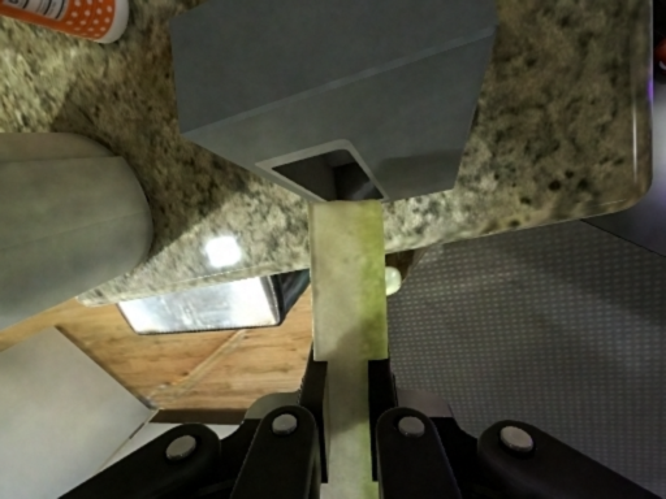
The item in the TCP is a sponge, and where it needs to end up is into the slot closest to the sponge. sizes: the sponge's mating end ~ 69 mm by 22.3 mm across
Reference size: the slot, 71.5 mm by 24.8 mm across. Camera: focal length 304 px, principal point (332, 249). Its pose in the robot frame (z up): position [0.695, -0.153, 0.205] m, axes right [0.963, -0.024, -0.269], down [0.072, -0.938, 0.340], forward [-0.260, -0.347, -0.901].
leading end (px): (344, 211)
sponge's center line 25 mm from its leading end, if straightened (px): (353, 273)
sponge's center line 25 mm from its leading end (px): (347, 273)
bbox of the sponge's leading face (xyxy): [306, 195, 381, 220]
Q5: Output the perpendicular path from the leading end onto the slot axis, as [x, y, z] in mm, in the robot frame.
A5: [-0.1, -0.7, -1.5]
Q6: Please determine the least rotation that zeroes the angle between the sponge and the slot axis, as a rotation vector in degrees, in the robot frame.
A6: [-4, 2, 6]
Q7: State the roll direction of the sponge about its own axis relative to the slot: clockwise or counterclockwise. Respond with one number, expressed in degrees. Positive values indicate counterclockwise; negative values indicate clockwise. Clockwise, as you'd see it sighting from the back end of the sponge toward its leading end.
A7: -16
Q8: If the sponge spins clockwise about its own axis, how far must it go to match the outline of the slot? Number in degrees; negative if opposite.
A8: -16
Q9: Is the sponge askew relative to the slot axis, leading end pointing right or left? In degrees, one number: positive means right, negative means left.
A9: +6
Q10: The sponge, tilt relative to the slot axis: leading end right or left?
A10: right
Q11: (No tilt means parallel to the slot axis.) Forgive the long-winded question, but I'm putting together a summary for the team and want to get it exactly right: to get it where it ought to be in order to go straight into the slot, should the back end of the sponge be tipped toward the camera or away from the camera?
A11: Toward
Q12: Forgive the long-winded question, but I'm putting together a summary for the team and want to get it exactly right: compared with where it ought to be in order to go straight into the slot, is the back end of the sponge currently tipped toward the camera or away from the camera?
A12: Away
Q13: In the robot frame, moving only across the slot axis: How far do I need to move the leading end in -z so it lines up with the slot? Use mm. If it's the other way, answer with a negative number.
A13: +1.5
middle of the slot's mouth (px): (341, 186)
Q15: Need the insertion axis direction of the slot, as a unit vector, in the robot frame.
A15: [-0.23, 0.90, -0.38]
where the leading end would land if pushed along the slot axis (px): (340, 185)
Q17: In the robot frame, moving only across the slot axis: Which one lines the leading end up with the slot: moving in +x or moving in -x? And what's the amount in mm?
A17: 0.1 mm -x
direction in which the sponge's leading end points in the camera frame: [-0.05, -1.00, -0.01]
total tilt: 8 deg
